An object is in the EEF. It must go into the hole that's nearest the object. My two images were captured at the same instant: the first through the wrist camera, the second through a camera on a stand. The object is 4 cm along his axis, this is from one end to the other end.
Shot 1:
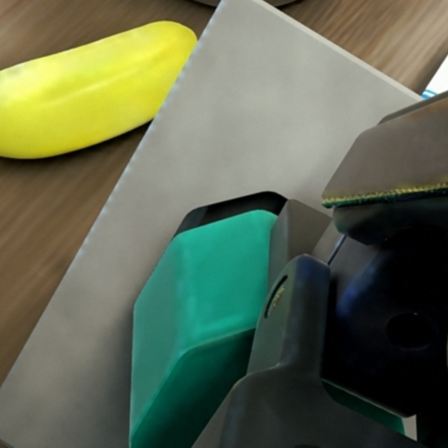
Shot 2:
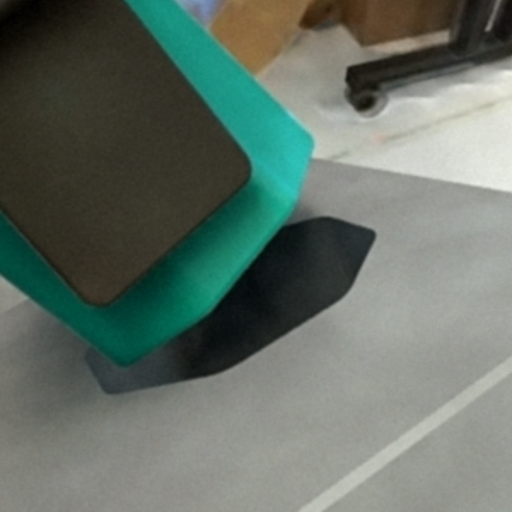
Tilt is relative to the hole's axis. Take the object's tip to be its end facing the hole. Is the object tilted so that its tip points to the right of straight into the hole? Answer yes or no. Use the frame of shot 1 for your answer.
no
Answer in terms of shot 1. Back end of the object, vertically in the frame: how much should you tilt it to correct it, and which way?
14°, up
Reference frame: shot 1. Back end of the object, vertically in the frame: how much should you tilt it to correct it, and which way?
14°, up
